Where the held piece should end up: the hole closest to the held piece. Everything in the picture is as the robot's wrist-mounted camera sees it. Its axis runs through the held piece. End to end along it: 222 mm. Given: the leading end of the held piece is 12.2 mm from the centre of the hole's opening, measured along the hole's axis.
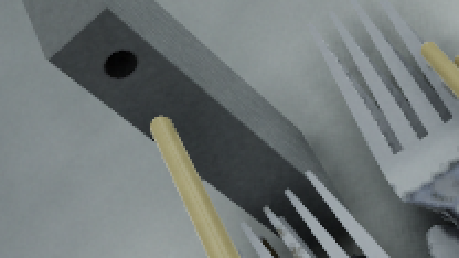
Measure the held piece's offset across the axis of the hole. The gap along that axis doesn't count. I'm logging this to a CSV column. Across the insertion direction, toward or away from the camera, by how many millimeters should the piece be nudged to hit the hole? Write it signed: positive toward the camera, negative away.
6
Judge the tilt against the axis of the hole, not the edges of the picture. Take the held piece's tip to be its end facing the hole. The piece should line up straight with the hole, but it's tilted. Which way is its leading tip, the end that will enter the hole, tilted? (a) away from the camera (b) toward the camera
b
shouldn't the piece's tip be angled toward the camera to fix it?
no
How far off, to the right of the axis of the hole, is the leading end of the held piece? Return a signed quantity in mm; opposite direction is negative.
+2
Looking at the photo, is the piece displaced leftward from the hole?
No
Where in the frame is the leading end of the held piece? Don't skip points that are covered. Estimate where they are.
(158, 121)
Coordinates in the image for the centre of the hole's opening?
(120, 64)
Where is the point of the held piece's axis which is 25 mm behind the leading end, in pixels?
(207, 223)
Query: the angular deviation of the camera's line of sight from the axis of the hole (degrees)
39°
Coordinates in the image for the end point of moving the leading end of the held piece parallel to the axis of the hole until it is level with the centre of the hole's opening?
(139, 82)
